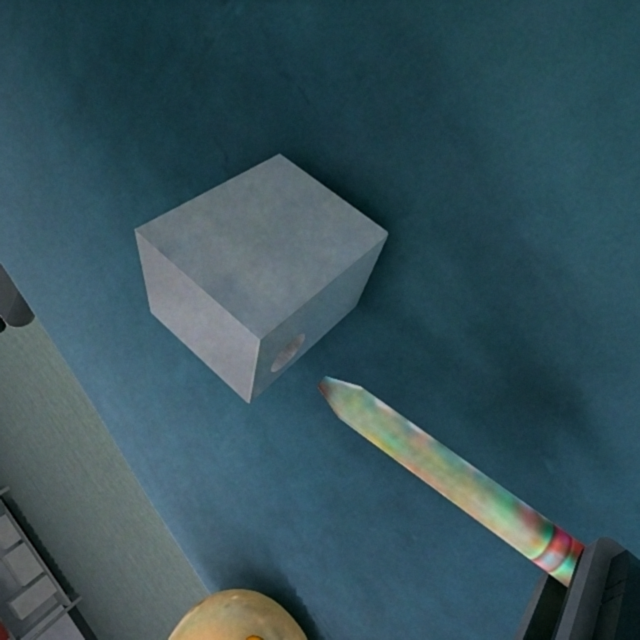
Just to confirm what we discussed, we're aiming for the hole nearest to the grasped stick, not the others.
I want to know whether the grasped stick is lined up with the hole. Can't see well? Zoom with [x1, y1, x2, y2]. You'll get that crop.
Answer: [260, 290, 460, 490]
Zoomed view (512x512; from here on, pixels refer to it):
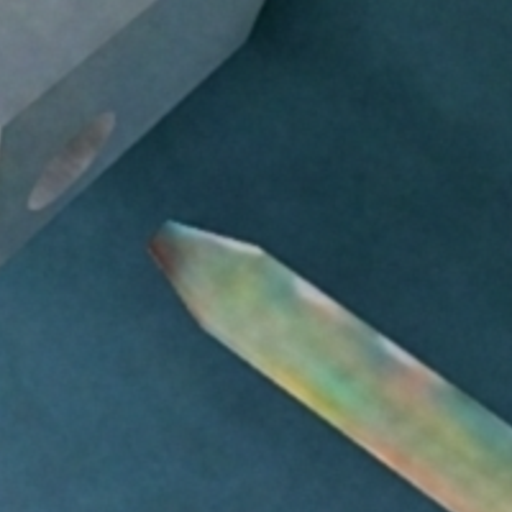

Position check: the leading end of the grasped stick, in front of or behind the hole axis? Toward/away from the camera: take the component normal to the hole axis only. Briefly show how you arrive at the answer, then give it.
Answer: Leading end at (157, 234), hole at (72, 161)
Gap along the axis ≈ 12.8 mm
Pushed straight in, it lands at (79, 166)
Its miss has a component of 9.0 px away from the viewer
Scale that way ≈ 2.0 px/mm
Offset = 9.0 / 2.0 = 4.5 mm
So: behind

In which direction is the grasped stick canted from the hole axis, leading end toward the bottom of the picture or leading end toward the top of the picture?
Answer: down
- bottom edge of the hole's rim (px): (30, 209)
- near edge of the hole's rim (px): (60, 150)
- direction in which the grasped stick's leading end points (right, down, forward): [-0.80, -0.55, 0.25]
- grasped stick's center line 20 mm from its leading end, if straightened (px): (285, 345)
